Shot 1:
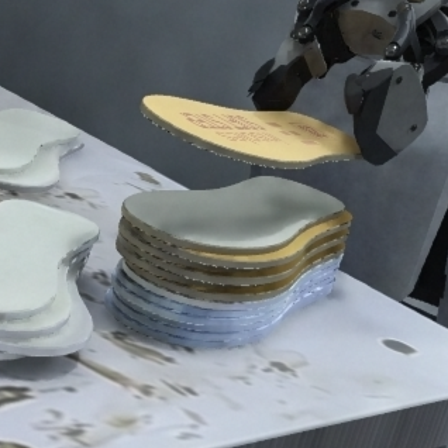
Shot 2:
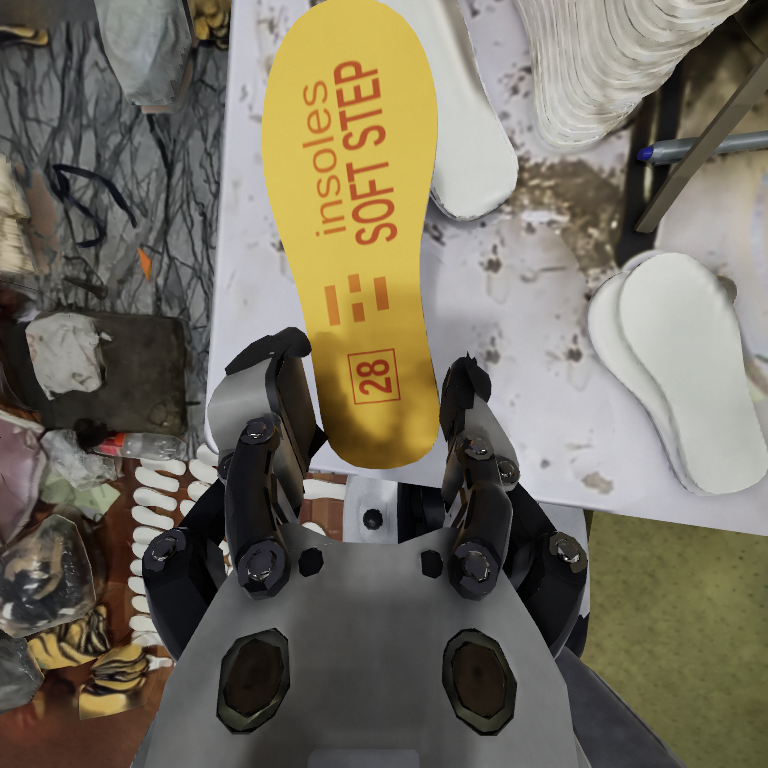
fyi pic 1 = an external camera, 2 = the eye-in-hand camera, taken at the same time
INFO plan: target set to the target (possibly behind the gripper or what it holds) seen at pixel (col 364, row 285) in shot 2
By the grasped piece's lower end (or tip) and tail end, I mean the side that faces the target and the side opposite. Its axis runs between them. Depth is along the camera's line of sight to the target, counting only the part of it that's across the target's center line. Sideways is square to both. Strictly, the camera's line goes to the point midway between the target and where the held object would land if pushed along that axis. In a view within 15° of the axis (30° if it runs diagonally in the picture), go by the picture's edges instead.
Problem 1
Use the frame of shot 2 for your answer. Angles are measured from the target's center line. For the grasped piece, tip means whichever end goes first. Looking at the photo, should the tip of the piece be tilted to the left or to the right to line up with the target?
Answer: To the left.
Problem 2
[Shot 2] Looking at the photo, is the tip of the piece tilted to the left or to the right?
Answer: To the right.
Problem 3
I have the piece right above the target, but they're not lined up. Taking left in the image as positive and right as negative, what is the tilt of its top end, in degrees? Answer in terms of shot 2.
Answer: 6°
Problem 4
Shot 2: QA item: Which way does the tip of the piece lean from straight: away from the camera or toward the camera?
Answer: The tip leans 2° away from the camera.
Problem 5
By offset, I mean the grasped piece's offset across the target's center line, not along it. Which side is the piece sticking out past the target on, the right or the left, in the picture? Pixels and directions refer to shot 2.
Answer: right
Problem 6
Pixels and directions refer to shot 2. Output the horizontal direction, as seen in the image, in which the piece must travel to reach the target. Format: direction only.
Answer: left
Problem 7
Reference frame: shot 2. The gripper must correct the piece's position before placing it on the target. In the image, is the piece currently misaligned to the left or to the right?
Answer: To the right
